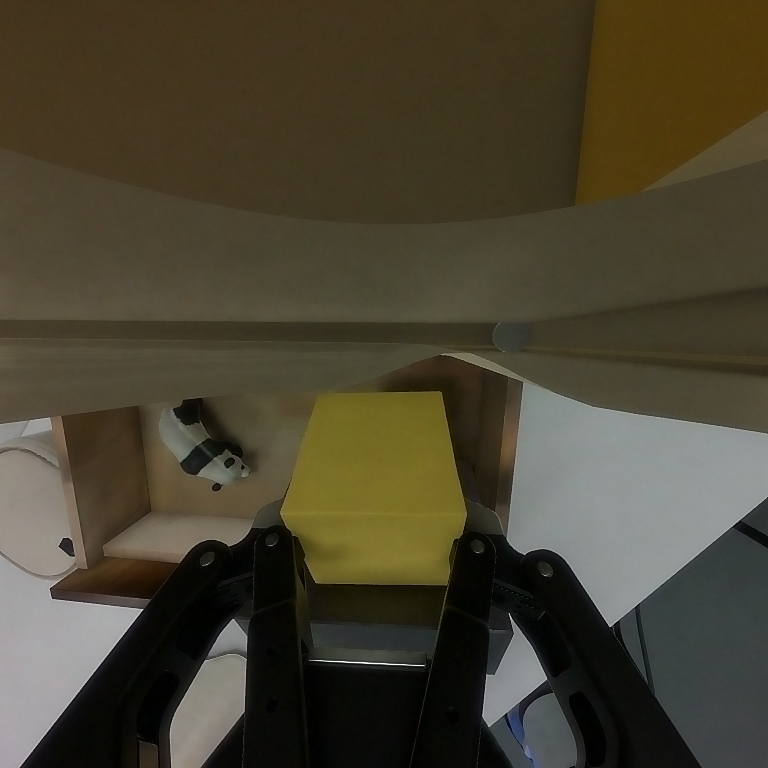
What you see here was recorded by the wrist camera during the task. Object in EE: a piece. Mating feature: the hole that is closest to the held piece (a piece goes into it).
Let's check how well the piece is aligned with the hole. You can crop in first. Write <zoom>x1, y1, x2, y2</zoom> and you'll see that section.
<zoom>230, 300, 540, 610</zoom>
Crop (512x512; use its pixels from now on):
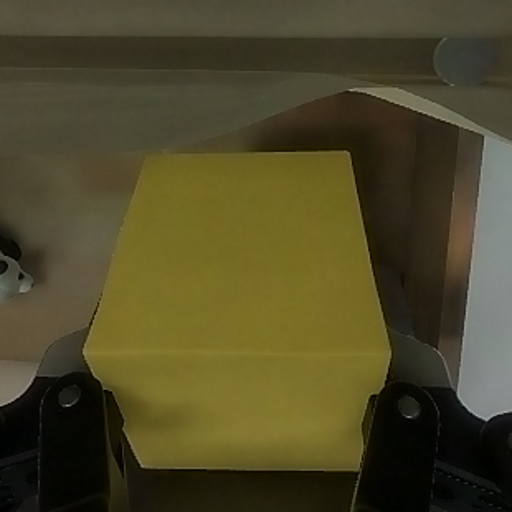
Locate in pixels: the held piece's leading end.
(253, 360)
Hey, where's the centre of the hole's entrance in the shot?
(262, 365)
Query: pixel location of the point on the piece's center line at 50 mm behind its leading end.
(243, 259)
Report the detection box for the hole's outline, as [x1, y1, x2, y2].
[142, 286, 375, 481]
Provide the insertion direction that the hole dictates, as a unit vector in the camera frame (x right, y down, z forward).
[0.05, 0.85, 0.53]
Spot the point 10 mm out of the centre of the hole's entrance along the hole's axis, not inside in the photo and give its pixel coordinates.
(260, 346)
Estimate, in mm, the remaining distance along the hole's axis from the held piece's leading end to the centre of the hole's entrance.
3 mm
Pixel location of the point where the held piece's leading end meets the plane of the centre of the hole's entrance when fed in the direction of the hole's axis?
(254, 365)
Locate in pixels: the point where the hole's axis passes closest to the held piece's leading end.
(261, 359)
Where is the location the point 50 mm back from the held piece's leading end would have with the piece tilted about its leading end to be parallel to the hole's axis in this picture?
(243, 245)
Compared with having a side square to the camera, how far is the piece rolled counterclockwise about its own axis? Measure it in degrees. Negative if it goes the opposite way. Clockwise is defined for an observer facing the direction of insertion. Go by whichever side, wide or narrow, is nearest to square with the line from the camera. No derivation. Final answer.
-7
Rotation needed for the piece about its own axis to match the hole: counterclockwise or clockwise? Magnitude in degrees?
Clockwise, 2°
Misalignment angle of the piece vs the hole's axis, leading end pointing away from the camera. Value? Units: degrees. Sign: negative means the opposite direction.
5
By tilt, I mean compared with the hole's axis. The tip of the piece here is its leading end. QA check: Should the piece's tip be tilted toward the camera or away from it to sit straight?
The tip should be tilted 5° toward the camera.
